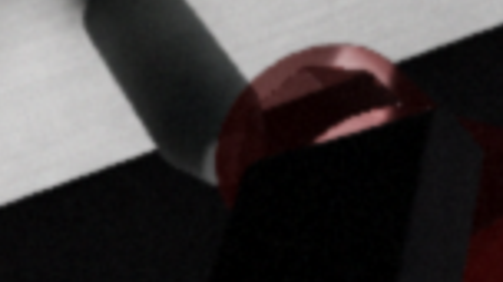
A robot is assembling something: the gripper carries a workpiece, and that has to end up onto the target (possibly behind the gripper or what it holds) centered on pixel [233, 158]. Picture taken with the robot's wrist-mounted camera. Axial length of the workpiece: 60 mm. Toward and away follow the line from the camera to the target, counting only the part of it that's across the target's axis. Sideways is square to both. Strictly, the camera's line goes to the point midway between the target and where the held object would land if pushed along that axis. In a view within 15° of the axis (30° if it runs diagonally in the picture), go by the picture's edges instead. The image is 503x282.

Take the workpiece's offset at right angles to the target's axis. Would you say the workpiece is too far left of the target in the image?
No
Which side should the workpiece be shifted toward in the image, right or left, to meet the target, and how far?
Left, 9.4 mm
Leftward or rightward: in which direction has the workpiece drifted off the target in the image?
Rightward
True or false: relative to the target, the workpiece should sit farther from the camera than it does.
False
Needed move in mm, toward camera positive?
4.3 mm
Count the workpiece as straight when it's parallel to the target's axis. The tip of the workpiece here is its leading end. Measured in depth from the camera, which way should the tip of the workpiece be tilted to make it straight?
Toward the camera
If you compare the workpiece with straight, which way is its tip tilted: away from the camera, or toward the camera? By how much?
Away from the camera, 9 degrees
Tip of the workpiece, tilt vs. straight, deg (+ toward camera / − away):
-9°
